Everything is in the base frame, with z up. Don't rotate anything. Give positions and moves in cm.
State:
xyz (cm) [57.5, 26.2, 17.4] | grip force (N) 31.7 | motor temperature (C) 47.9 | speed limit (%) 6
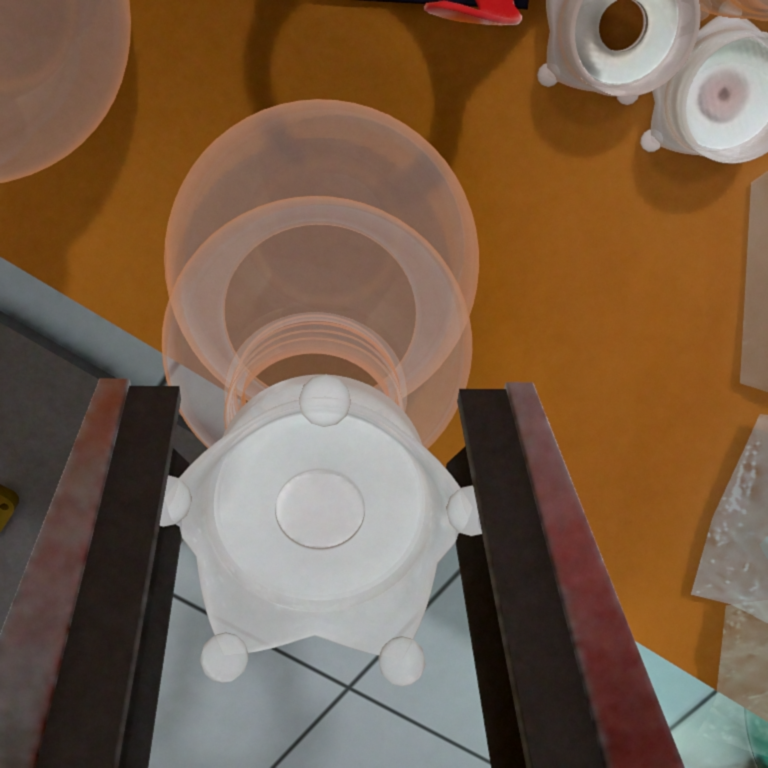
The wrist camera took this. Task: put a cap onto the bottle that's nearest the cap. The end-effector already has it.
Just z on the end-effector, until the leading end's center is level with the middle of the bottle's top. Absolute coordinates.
[57.5, 26.2, 15.1]
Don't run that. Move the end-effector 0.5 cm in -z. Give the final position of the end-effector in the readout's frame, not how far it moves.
[57.5, 26.2, 16.9]
